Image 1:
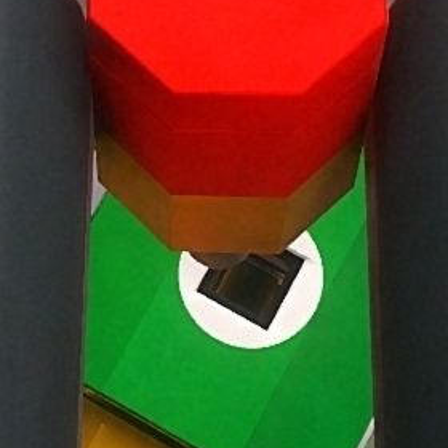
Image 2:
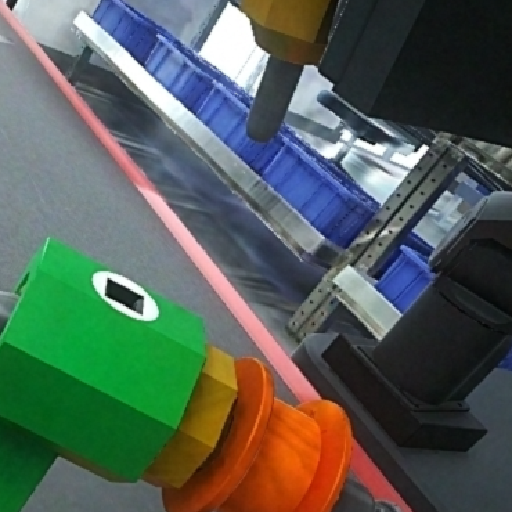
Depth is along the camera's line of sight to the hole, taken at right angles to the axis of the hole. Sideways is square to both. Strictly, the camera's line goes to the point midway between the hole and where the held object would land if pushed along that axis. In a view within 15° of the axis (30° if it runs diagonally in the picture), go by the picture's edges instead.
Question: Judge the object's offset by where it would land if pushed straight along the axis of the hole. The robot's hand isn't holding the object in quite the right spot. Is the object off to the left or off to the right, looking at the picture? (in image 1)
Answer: It's off to the left.
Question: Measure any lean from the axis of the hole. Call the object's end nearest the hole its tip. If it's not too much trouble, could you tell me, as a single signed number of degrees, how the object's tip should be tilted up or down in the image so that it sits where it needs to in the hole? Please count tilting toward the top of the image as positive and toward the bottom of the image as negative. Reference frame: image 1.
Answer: +17°
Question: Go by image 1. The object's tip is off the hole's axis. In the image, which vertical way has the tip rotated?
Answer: Down
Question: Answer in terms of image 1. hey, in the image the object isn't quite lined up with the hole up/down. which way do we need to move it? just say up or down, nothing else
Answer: up
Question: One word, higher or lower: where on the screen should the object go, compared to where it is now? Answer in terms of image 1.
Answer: higher
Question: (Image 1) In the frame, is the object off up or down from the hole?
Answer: down
